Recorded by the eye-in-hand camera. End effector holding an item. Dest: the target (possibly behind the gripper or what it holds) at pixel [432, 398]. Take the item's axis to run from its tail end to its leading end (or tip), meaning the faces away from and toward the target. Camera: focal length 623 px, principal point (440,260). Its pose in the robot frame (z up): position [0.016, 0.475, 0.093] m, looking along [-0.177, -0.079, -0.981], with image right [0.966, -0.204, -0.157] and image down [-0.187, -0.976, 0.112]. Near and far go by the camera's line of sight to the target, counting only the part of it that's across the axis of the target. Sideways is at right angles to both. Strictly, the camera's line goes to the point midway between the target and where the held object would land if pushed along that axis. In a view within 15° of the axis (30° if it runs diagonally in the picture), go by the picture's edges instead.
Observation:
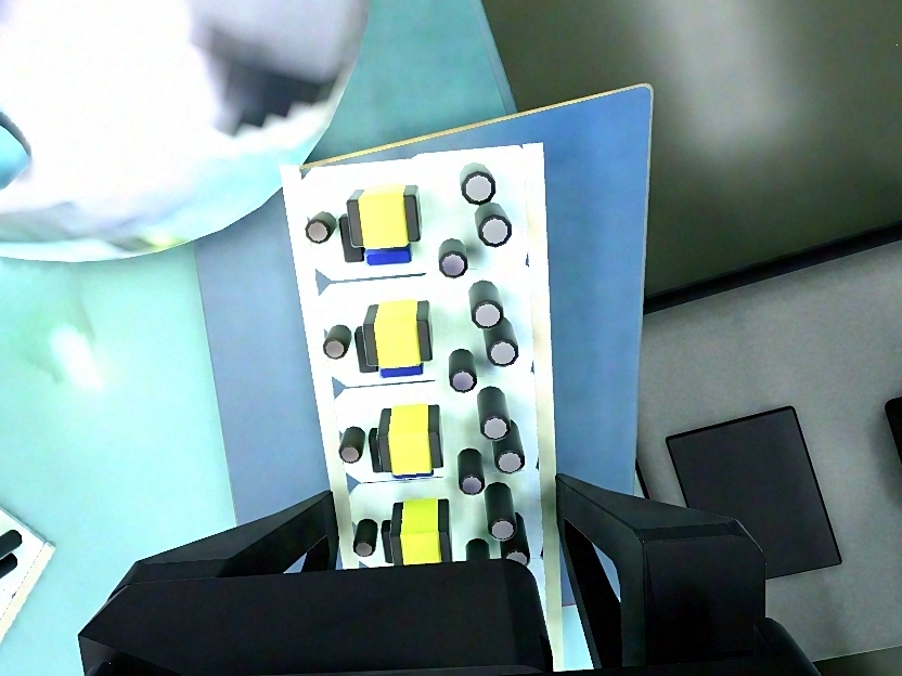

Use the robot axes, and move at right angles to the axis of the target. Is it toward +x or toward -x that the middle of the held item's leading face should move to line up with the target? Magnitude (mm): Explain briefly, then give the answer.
Move to the right ≈ -12.8 mm, along [0.83, -0.55, 0.00]
Move further from the camera ≈ -6.9 mm, along [-0.55, -0.83, 0.00]
x: -12.8 × 0.83 + -6.9 × -0.55 = -6.8 mm
=> -x, 6.8 mm
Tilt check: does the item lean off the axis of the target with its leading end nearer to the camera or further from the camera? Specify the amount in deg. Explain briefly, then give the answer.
Leading end at (443,479)
10 mm back along its center line: (443,502)
If it were straight, that would be at (437,496)
The difference has a component of 3.4 px further from the camera
At about 3.45 px/mm, that's 3.4 / 3.45 = 1.0 mm
Its tail end leans asin(1.0 / 10) = 6° that way, so its leading end points nearer to the camera
=> nearer, 6 degrees
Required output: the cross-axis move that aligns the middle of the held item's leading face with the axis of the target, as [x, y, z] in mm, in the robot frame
[-6.9, 12.8, 0.0]
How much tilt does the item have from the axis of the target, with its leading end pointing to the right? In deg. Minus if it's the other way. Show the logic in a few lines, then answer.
Leading end at (443,479)
10 mm back along its center line: (443,502)
If it were straight, that would be at (437,496)
The difference has a component of 7.9 px to the right
At about 3.76 px/mm, that's 7.9 / 3.76 = 2.1 mm
Its tail end leans asin(2.1 / 10) = 12° that way, so its leading end points to the left
=> -12
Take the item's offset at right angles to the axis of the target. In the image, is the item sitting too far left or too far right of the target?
Right
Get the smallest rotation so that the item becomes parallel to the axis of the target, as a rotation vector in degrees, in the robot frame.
[-11, -7, 0]
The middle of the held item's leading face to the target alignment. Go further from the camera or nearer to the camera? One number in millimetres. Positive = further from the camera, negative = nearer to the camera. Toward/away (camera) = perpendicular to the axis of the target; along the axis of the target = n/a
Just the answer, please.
-6.9
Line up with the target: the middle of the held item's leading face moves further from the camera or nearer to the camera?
nearer
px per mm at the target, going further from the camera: 2.8
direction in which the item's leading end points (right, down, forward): [0.00, -0.28, 0.96]
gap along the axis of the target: 35.8 mm
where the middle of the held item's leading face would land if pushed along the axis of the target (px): (459,431)
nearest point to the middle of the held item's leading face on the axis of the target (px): (410,440)
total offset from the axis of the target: 14.5 mm
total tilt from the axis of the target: 13 degrees
